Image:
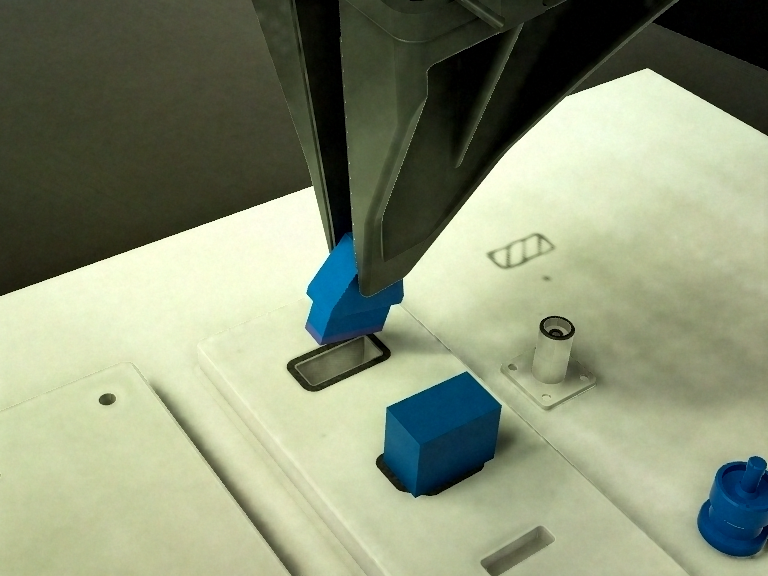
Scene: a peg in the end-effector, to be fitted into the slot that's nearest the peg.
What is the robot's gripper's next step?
Tilt the peg's rear end 14° left and 4° closer to the camera, pivoting on its bottom. Move the peg 0.0009 m left and 0.0036 m closer to the camera. Then guide it straight in.
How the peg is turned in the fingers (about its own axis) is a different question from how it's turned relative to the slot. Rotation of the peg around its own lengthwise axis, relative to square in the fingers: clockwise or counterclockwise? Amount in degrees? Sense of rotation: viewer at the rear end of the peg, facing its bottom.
0°
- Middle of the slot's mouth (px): (339, 359)
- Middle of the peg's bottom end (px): (343, 329)
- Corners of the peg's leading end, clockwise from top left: (304, 327), (366, 313), (382, 331), (319, 346)
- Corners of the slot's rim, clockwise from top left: (295, 365), (364, 335), (382, 353), (312, 385)
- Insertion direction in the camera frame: [-0.04, 0.77, 0.64]
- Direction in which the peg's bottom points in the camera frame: [-0.28, 0.78, 0.56]
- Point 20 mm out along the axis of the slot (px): (340, 295)
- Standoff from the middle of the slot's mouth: 0.0064 m
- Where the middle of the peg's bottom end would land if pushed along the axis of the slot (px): (343, 349)
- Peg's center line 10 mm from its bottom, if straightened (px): (344, 297)
